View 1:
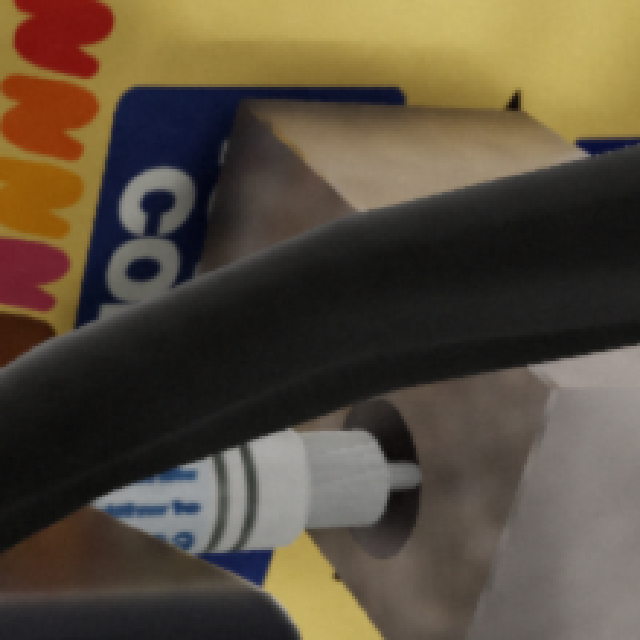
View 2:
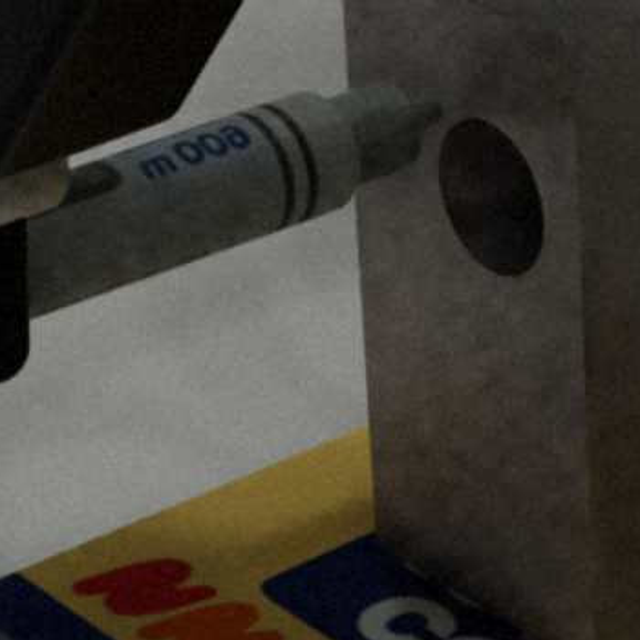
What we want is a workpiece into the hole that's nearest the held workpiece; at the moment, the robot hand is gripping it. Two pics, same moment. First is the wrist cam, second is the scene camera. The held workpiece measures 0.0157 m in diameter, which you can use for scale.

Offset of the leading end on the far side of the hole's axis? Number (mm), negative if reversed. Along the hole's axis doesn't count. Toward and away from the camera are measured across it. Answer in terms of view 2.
+1.6
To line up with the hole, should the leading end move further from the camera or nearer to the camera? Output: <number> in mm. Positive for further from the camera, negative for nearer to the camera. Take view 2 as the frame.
-1.6
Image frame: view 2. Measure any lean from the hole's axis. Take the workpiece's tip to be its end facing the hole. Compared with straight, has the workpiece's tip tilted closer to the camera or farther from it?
Farther from the camera.
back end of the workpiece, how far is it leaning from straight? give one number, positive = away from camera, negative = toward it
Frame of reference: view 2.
-2°
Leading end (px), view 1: [419, 474]
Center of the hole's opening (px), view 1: [375, 477]
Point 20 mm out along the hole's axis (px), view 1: [238, 480]
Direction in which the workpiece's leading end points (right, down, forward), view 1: [0.96, -0.01, 0.28]
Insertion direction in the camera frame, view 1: [0.96, 0.02, 0.27]
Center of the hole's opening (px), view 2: [490, 197]
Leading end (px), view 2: [439, 109]
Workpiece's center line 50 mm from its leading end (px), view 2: [125, 217]
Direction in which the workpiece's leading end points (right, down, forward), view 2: [0.76, -0.29, 0.58]
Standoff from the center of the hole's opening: 1.6 mm
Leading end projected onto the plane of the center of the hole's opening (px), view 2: [449, 105]
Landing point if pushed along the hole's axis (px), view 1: [430, 474]
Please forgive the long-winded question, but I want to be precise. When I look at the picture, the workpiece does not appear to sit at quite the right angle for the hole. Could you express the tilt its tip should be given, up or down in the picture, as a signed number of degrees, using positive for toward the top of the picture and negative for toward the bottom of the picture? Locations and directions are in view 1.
-2°
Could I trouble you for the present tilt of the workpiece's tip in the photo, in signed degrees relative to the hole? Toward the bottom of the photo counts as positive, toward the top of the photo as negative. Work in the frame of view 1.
-2°
